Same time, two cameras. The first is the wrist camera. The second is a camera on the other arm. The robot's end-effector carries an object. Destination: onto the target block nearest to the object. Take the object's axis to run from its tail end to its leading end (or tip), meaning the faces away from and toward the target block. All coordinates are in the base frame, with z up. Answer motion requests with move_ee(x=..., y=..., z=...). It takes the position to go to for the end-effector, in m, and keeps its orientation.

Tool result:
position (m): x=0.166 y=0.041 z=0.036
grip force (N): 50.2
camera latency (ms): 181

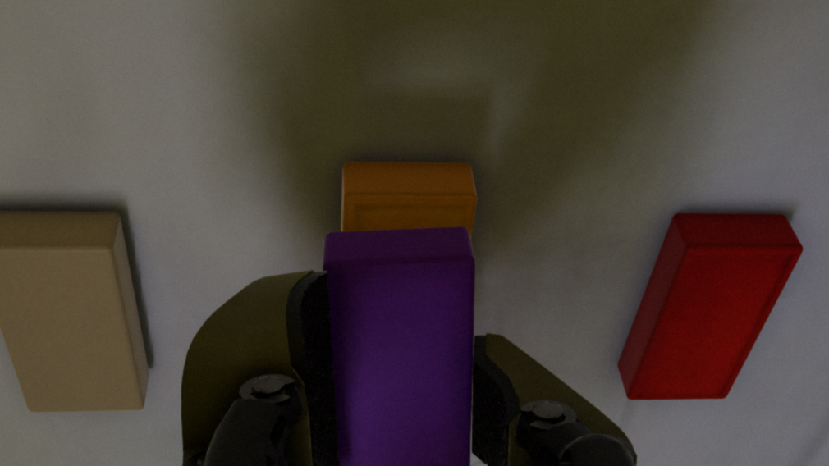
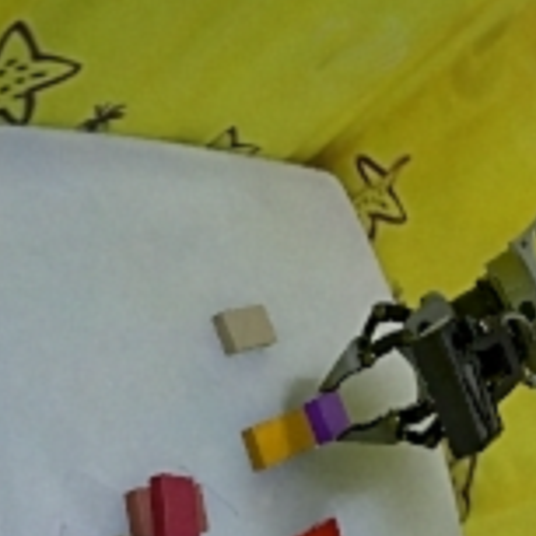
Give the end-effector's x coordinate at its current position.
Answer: 0.166 m
